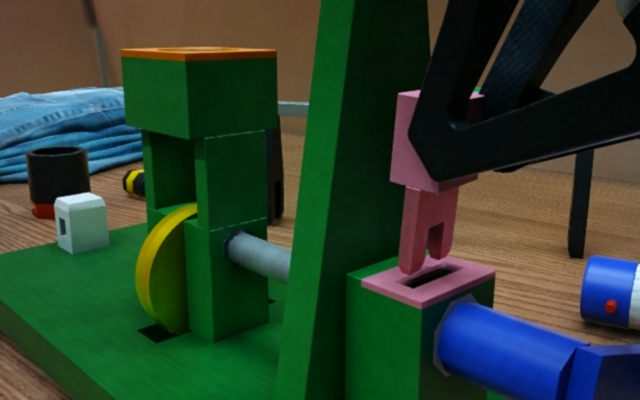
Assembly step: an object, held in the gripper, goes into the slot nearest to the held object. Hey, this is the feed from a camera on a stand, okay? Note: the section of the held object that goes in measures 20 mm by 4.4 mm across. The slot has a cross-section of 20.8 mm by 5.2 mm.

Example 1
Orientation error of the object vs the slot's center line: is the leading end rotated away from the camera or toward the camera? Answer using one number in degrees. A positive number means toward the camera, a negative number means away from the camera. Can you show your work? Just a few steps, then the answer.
Leading end at [424, 264]
20 mm back along its center line: [432, 192]
If it were straight, that would be at [427, 190]
The difference has a component of 0.8 px toward the camera
At about 0.94 px/mm, that's 0.8 / 0.94 = 0.9 mm
Its upper end leans asin(0.9 / 20) = 3° that way, so its leading end points away from the camera
Final answer: -3

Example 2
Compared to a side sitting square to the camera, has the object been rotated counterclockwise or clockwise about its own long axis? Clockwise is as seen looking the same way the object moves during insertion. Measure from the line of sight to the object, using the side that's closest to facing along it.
Clockwise

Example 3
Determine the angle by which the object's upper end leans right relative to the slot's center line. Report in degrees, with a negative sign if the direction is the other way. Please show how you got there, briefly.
Leading end at [424, 264]
20 mm back along its center line: [432, 192]
If it were straight, that would be at [427, 190]
The difference has a component of 5.4 px right
At about 3.98 px/mm, that's 5.4 / 3.98 = 1.4 mm
Its upper end leans asin(1.4 / 20) = 4° that way, so its leading end points left
Final answer: 4

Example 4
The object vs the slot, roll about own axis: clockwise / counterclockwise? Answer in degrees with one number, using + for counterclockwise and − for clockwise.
7

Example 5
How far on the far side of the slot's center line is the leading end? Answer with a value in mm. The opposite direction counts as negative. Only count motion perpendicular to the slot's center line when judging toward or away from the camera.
-1.5

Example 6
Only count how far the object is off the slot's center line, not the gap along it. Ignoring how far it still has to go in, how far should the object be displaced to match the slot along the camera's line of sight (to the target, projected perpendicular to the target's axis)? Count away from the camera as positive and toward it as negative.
+1.5 mm

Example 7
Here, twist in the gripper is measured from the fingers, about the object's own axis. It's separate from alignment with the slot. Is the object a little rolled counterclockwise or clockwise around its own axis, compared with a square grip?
Counterclockwise

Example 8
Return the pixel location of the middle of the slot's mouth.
[430, 274]

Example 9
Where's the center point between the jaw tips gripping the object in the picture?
[453, 153]

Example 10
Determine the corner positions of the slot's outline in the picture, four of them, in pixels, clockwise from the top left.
[396, 281], [445, 262], [462, 267], [413, 287]

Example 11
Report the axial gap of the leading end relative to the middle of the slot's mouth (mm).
3.2 mm

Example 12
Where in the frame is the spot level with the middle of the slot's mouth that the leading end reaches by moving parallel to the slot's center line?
[424, 276]
